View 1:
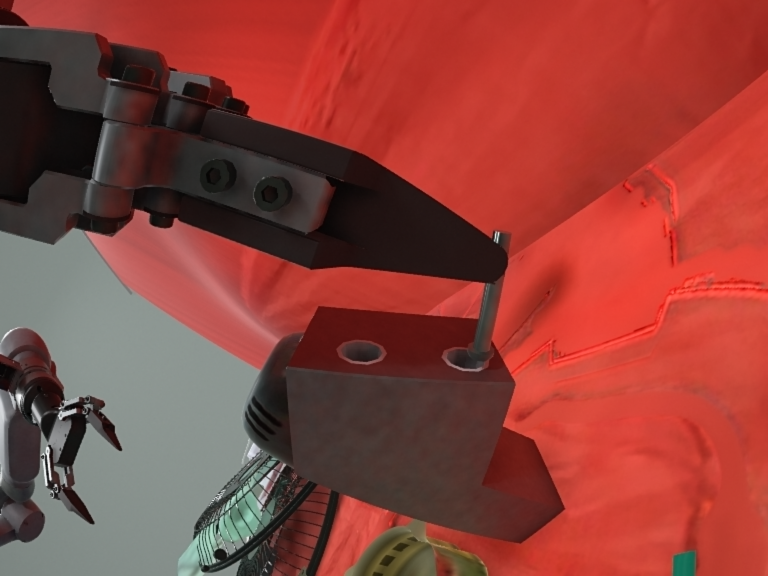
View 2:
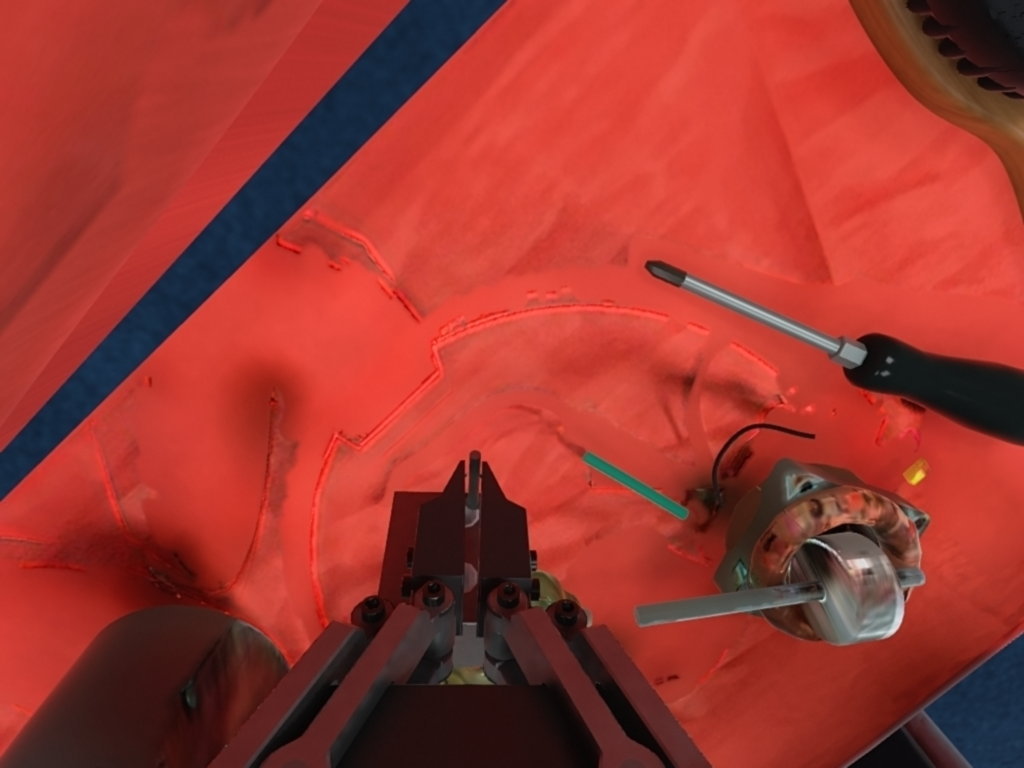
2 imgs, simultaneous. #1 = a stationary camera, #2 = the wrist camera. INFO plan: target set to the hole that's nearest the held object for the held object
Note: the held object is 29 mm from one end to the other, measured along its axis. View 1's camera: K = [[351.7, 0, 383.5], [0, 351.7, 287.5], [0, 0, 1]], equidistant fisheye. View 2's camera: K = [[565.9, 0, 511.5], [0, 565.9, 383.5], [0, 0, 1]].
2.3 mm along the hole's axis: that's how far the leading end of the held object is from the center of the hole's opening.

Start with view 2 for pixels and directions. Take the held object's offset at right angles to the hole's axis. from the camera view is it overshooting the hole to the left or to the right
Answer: to the right
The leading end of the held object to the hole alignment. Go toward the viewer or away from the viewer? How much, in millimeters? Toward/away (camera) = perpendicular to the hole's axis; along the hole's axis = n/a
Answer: 2.0 mm toward
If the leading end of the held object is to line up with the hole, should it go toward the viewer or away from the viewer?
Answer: toward
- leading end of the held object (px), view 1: (479, 357)
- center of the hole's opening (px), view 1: (465, 358)
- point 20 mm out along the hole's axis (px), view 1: (480, 277)
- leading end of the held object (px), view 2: (472, 505)
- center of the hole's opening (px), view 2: (463, 514)
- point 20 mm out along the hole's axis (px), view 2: (463, 480)
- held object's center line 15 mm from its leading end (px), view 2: (474, 480)
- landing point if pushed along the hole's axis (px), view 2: (472, 509)
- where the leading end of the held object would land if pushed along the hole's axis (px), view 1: (477, 366)
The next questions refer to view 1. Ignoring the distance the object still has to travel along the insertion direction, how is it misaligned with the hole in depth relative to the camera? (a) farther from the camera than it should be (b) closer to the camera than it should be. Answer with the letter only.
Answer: b
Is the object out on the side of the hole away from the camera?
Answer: No
